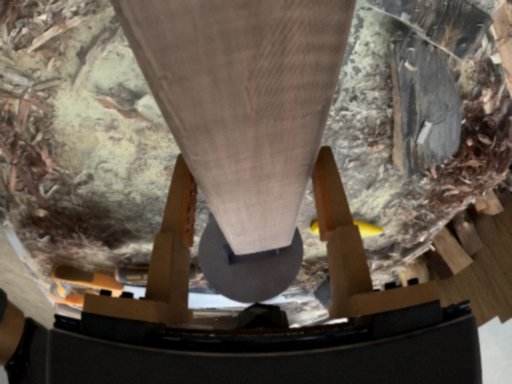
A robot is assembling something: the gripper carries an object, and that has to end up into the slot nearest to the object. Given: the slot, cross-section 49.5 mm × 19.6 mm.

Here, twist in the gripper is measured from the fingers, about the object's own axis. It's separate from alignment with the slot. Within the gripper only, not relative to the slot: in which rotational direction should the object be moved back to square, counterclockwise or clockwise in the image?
Clockwise
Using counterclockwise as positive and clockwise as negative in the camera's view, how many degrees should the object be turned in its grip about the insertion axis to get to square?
-8.3°
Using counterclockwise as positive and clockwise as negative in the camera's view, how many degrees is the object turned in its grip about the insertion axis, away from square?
+8.3°
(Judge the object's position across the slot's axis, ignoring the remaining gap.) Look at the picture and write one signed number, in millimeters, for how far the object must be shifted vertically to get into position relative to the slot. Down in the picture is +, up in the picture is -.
+4 mm
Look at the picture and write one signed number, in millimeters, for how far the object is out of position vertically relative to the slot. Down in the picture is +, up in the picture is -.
-4 mm
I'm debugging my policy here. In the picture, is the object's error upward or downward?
Upward
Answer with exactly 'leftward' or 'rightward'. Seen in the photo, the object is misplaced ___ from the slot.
rightward
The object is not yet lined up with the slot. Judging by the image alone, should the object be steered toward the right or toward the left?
Toward the left
